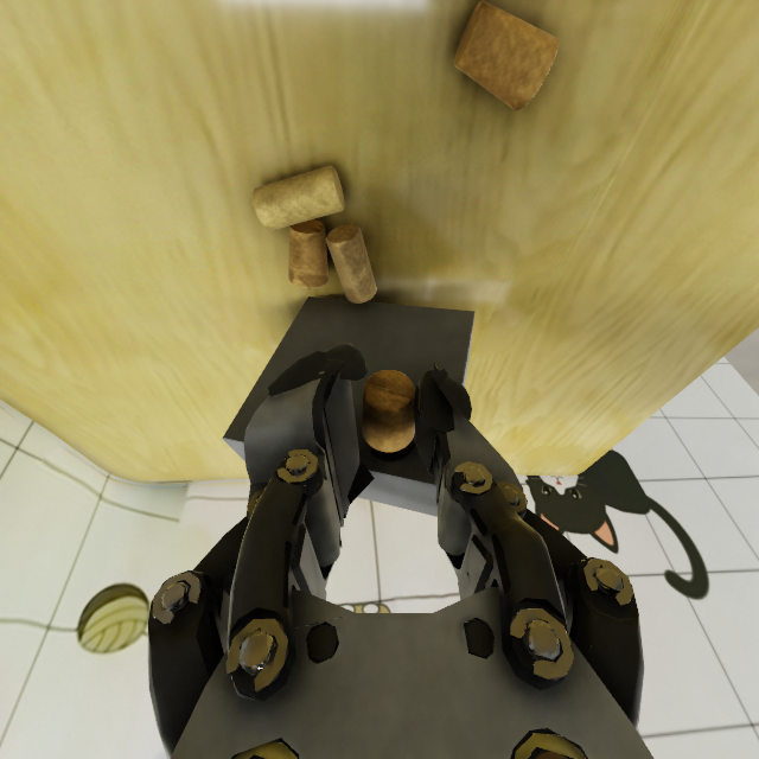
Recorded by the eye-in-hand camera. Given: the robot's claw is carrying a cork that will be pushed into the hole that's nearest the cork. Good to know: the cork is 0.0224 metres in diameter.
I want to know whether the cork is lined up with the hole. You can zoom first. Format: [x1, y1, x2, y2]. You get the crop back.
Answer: [340, 360, 460, 480]
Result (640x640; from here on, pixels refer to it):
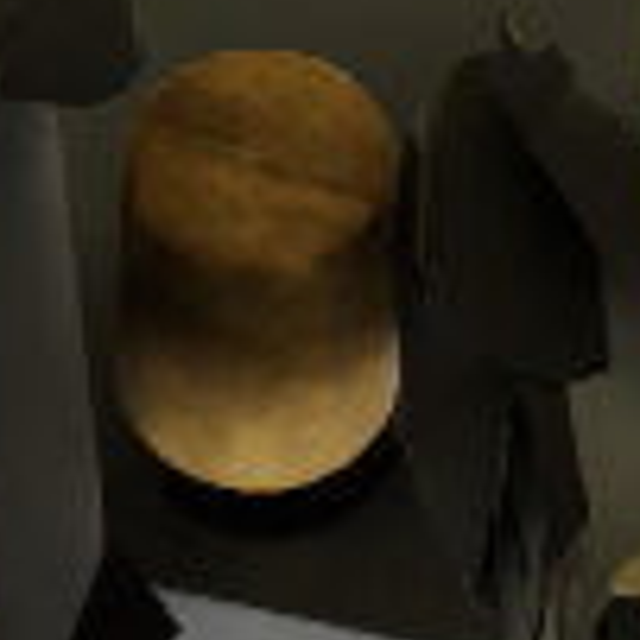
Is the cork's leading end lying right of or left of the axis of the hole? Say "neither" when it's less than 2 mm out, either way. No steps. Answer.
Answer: neither
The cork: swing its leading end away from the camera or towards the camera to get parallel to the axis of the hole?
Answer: Towards
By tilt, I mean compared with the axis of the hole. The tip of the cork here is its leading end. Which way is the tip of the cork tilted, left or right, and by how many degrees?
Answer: Left, 5 degrees
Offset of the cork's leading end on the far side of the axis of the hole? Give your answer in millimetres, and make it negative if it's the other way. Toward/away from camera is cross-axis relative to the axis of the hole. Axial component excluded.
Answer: 0
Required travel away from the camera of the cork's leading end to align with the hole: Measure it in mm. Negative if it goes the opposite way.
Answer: 0
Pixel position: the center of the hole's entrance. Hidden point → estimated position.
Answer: (269, 406)
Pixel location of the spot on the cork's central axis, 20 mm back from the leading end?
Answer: (258, 234)
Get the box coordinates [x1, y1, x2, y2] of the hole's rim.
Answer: [128, 284, 413, 539]
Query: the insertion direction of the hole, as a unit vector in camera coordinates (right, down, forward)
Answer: [0.12, 0.61, 0.78]
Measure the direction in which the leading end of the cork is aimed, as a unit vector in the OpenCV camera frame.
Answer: [0.02, 0.55, 0.84]
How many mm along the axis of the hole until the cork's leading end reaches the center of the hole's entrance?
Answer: 8 mm
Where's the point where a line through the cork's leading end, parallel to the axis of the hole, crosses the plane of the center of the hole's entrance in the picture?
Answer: (267, 406)
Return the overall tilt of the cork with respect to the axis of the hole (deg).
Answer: 7
